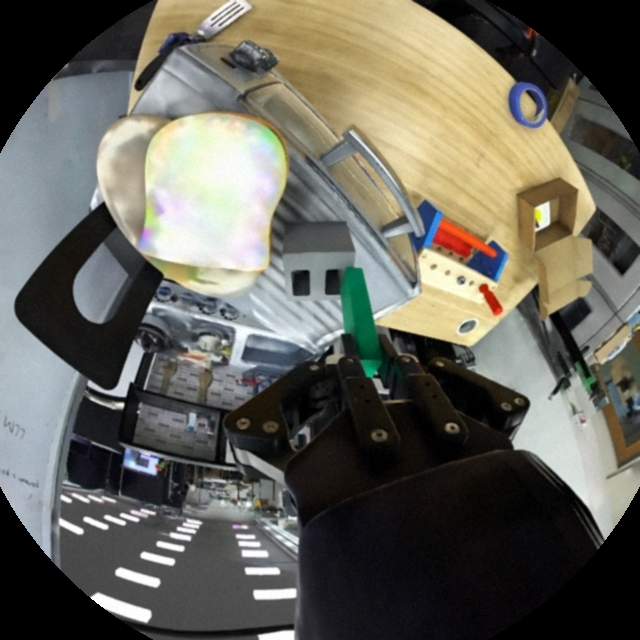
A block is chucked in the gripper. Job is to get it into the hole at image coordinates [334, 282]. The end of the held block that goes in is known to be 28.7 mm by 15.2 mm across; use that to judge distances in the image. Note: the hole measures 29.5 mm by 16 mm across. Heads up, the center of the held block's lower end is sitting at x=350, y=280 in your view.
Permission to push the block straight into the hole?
No. Swing the block's back end 2 degrees right, pivoting on its leading end. Turn it 7 degrees counterclockwise, as seen from its back end. Shift the block 14.7 mm left. Then guide it straight in.
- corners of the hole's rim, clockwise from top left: x=325, y=269, x=344, y=269, x=342, y=294, x=324, y=295
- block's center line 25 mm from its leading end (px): x=354, y=300
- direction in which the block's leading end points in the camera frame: [-0.02, -0.76, 0.65]
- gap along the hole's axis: 0.9 mm
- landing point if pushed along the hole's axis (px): x=350, y=279
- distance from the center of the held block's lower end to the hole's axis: 14.7 mm
